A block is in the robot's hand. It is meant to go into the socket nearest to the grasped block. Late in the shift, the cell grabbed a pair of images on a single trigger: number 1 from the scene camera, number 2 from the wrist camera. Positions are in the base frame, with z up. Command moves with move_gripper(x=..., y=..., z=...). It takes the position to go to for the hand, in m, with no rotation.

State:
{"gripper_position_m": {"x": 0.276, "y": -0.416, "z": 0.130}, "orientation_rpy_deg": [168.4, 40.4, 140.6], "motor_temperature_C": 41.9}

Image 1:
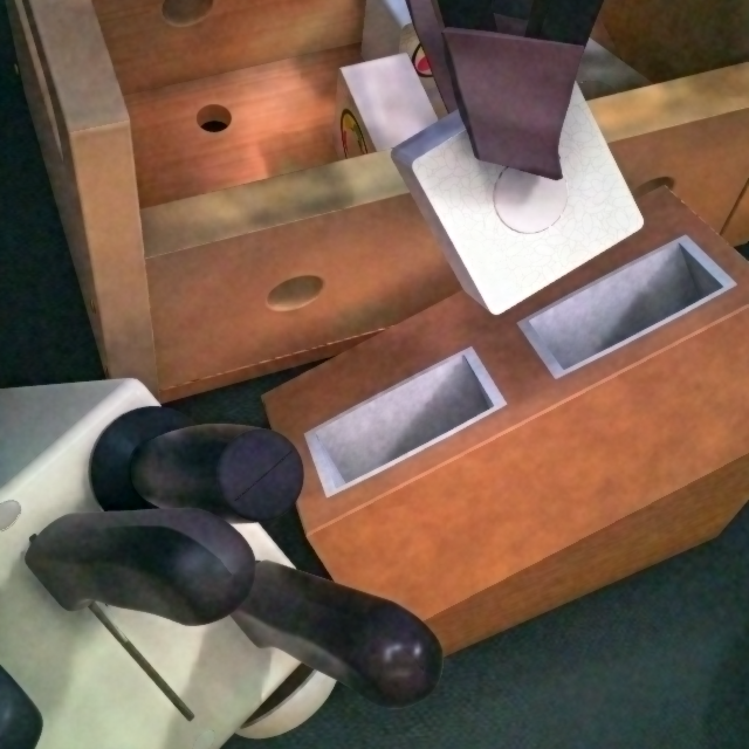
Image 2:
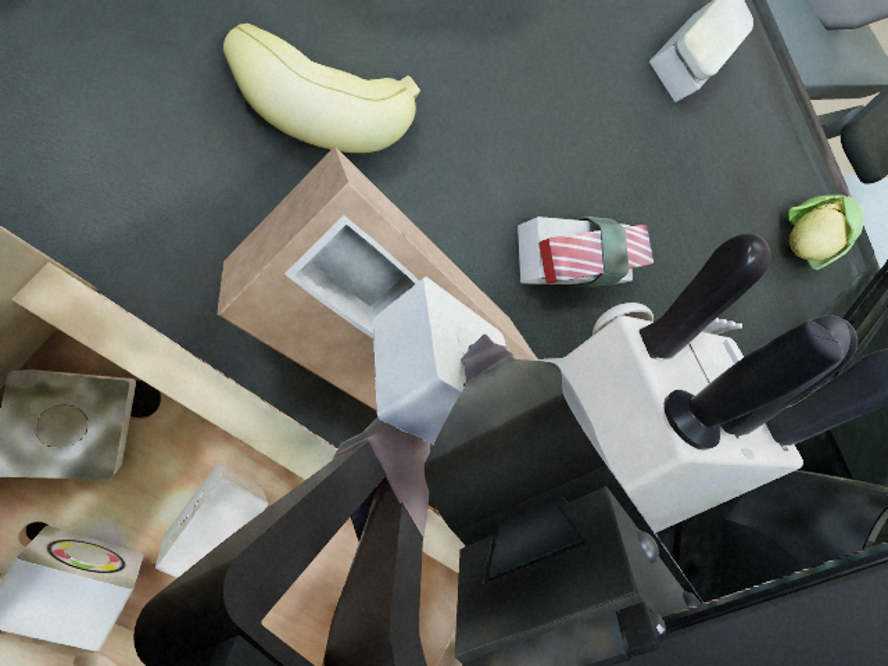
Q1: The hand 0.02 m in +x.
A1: move_gripper(x=0.296, y=-0.416, z=0.130)
